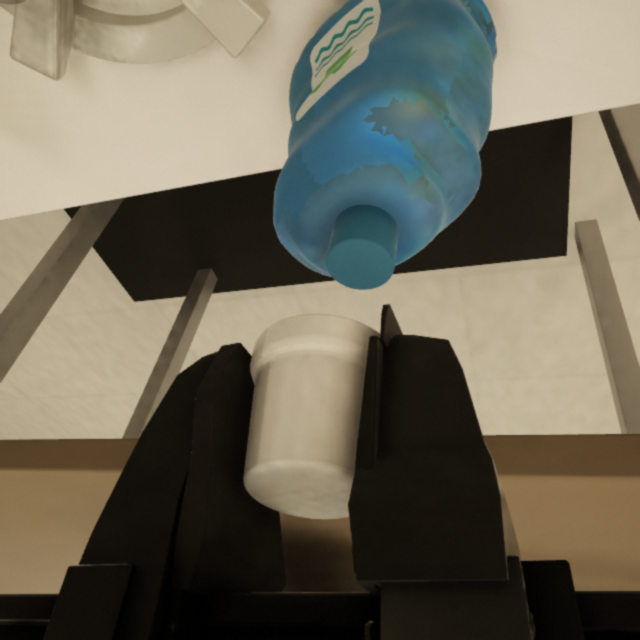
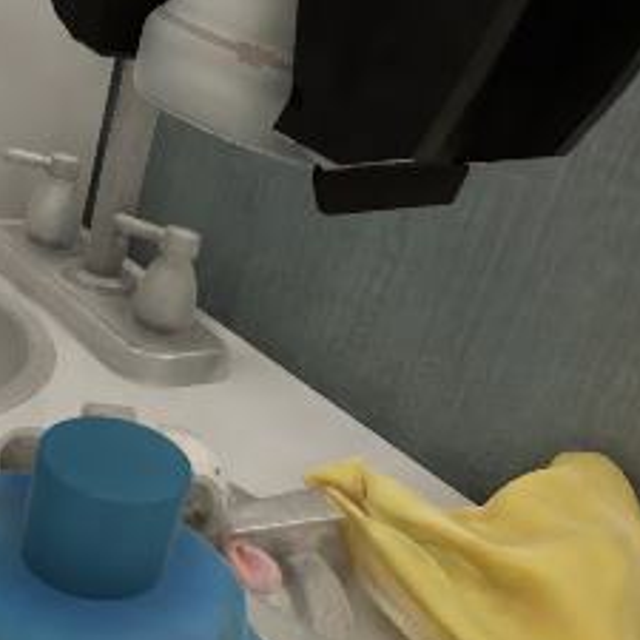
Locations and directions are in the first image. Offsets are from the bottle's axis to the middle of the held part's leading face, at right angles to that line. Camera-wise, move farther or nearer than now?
Farther

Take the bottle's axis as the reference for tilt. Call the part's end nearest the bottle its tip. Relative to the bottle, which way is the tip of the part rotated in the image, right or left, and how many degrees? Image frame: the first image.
Left, 3 degrees

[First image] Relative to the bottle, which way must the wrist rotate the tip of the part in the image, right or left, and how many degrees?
Right, 3 degrees

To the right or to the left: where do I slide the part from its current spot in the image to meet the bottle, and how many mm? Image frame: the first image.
To the right, 3.3 mm

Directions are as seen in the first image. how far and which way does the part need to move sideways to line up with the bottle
3.3 mm right

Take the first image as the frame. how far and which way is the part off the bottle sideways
3.3 mm left
